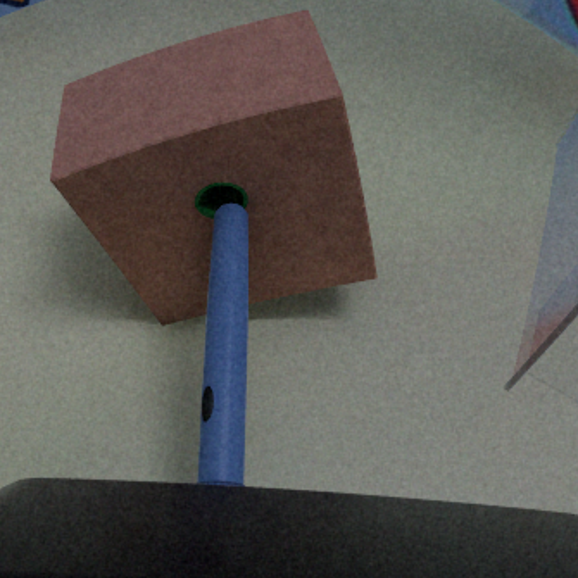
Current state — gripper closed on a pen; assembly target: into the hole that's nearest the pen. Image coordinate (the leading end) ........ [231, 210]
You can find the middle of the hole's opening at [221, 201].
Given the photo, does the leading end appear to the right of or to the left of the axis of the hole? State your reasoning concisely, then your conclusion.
Leading end at [231, 210], hole at [221, 201]
Gap along the axis ≈ 2.4 mm
Pushed straight in, it lands at [230, 205]
Its miss has a component of 8.8 px to the right
Scale that way ≈ 3.36 px/mm
Offset = 8.8 / 3.36 = 2.6 mm
Answer: right
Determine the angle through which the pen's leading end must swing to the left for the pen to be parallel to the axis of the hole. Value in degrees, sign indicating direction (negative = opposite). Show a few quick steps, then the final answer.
Leading end at [231, 210]
50 mm back along its center line: [225, 360]
If it were straight, that would be at [247, 344]
The difference has a component of 24.3 px to the left
At about 3.8 px/mm, that's 24.3 / 3.8 = 6.4 mm
Its rear end leans asin(6.4 / 50) = 7° that way, so its leading end points to the right
Answer: +7
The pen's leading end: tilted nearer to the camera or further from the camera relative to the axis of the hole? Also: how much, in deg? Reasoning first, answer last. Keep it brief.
If it were straight, the pen would be seen about 44° from end-on
It's seen about 55° from end-on
Its rear end leans 55 - 44 = 11° further from the camera, so its leading end points nearer to the camera
Answer: nearer, 11°
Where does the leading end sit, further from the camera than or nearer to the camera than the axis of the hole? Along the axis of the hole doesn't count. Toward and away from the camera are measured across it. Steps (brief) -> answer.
Leading end at [231, 210], hole at [221, 201]
Gap along the axis ≈ 2.4 mm
Pushed straight in, it lands at [230, 205]
Its miss has a component of 4.7 px further from the camera
Scale that way ≈ 2.3 px/mm
Offset = 4.7 / 2.3 = 2.0 mm
Answer: further
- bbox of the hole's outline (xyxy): [198, 185, 243, 216]
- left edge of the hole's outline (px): [199, 203]
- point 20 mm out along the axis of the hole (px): [226, 248]
